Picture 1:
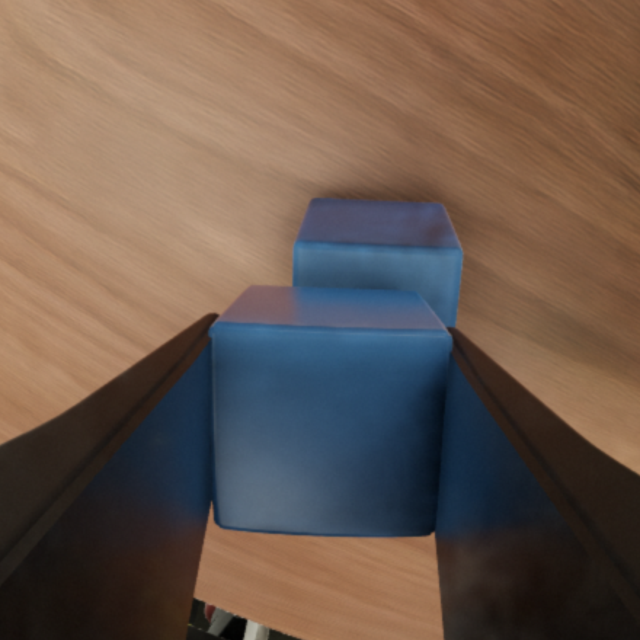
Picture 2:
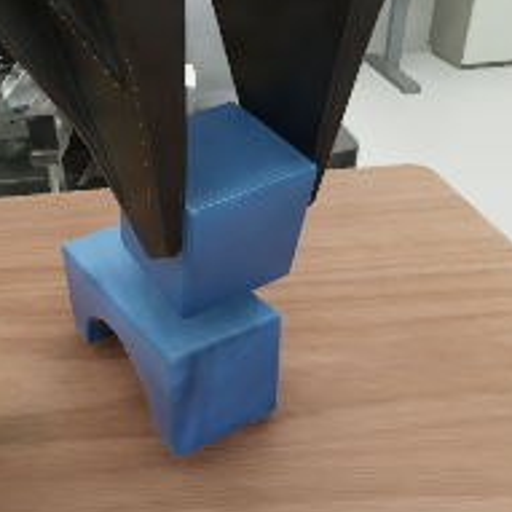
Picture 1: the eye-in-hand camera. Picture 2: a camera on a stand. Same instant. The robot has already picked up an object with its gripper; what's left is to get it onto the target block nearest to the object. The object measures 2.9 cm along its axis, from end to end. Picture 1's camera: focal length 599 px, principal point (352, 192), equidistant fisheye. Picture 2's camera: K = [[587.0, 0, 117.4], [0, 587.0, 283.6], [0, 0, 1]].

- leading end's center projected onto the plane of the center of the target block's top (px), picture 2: (203, 281)
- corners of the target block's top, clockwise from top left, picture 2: (58, 242), (148, 212), (285, 312), (169, 361)
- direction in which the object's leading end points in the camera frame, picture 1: [-0.02, 0.00, 1.00]
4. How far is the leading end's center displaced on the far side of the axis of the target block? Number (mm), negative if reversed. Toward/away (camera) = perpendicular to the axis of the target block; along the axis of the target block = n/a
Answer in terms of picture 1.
-10
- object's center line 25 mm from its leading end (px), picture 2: (212, 168)
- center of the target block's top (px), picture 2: (156, 272)
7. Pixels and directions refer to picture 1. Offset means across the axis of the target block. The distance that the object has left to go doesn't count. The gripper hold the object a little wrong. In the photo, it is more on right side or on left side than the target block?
Left side
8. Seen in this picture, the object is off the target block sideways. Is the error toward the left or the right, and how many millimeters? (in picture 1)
Toward the left, 7 mm
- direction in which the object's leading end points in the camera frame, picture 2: [0.03, 0.68, 0.73]
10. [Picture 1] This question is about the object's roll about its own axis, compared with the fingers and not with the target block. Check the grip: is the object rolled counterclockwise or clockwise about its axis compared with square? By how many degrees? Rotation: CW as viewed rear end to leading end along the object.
counterclockwise, 1°
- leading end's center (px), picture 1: (330, 370)
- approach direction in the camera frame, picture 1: [0.03, -0.25, 0.97]
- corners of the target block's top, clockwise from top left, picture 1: (291, 241), (465, 249), (430, 515), (293, 509)
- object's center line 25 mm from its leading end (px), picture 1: (327, 428)
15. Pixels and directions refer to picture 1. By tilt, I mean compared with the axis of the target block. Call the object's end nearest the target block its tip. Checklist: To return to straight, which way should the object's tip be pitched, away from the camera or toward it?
The tip should be pitched 14° toward the camera.
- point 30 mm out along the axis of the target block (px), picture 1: (368, 515)
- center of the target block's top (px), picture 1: (369, 399)
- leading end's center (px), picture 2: (202, 258)
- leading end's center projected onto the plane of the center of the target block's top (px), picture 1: (332, 351)
